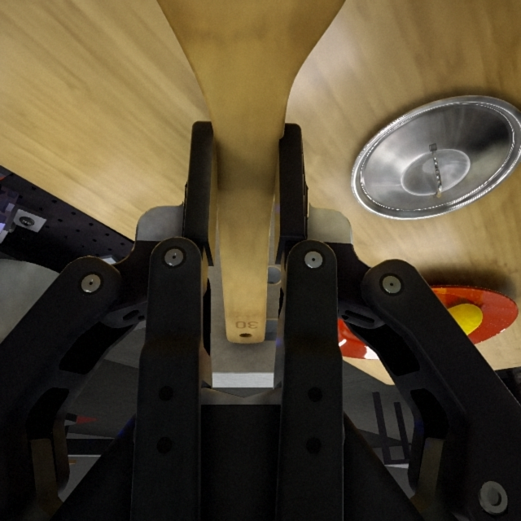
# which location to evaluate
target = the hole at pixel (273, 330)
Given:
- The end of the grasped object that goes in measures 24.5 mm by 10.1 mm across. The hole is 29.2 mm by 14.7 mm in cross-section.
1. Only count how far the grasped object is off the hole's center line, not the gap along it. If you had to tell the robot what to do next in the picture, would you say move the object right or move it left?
I'd say move it right.
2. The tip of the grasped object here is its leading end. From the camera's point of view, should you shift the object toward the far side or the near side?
The far side
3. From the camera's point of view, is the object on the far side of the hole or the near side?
The near side
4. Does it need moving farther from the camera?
Yes.
